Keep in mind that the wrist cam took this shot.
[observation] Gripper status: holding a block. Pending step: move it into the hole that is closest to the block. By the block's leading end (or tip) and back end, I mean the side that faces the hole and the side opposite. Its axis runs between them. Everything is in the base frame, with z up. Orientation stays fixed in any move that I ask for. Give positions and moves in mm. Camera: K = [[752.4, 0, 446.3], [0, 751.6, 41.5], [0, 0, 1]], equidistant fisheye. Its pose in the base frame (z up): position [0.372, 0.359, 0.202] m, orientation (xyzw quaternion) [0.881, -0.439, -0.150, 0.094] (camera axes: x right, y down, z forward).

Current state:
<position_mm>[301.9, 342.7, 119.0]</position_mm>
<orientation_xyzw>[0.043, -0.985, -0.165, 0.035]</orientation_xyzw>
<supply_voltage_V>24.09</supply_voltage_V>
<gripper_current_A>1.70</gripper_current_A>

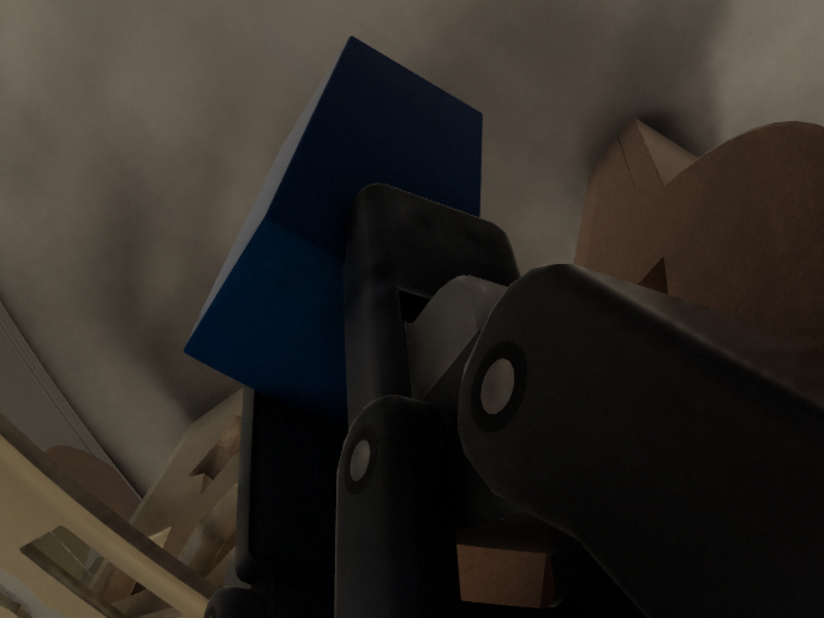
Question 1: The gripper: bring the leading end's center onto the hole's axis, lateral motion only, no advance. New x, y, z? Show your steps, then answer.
Now at [301.9, 342.7, 119.0]
Move by [-4.9, -0.4, 9.4]
x: 301.9 - 4.9 = 297.0
y: 342.7 - 0.4 = 342.3
z: 119.0 + 9.4 = 128.4
=> [297.0, 342.3, 128.4]
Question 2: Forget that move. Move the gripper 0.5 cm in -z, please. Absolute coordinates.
[301.9, 342.7, 114.0]
